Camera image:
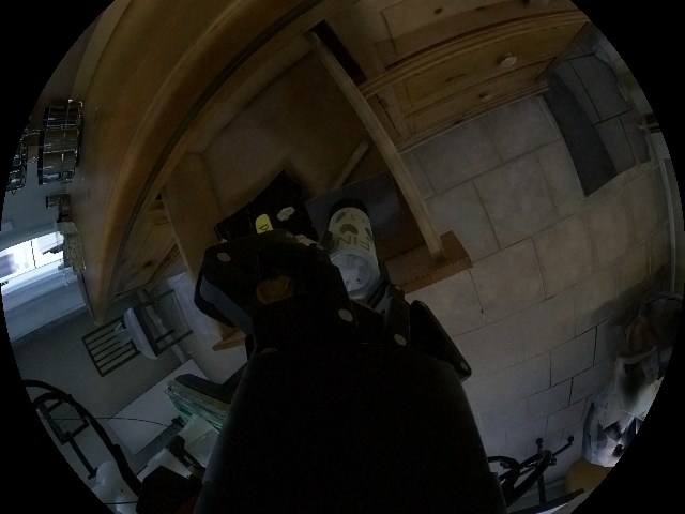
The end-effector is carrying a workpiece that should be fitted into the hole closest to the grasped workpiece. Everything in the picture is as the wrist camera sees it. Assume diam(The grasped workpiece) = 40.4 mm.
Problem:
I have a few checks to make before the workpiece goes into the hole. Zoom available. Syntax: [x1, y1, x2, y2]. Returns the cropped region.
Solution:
[280, 180, 410, 310]
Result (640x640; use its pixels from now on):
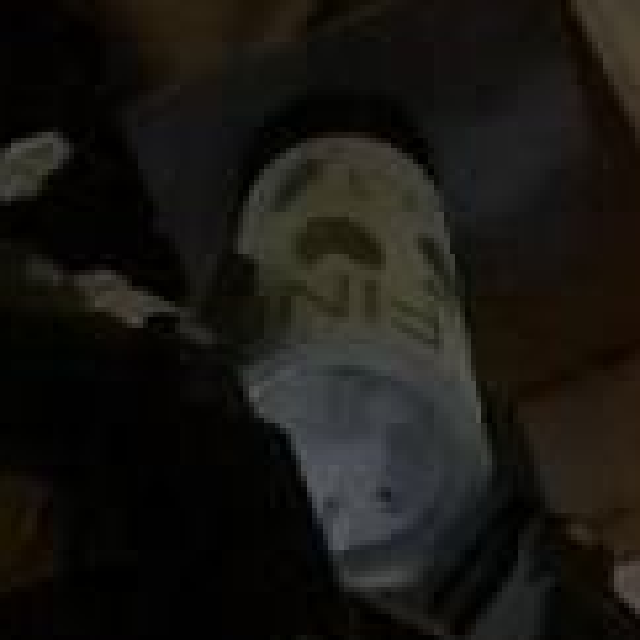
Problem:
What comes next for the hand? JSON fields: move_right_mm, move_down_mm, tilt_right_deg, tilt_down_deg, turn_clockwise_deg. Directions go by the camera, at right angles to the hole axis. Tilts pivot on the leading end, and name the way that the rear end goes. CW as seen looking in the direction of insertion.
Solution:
{"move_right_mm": -0.6, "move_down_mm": -2.8, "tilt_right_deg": 3, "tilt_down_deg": -8, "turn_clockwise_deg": 0}
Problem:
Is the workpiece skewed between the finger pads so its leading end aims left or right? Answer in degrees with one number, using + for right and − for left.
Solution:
-1
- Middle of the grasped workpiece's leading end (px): (343, 227)
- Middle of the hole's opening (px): (337, 194)
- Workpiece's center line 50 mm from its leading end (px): (341, 337)
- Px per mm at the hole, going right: 4.6
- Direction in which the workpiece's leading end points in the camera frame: [0.03, -0.48, 0.88]
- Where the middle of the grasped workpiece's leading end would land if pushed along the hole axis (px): (339, 206)
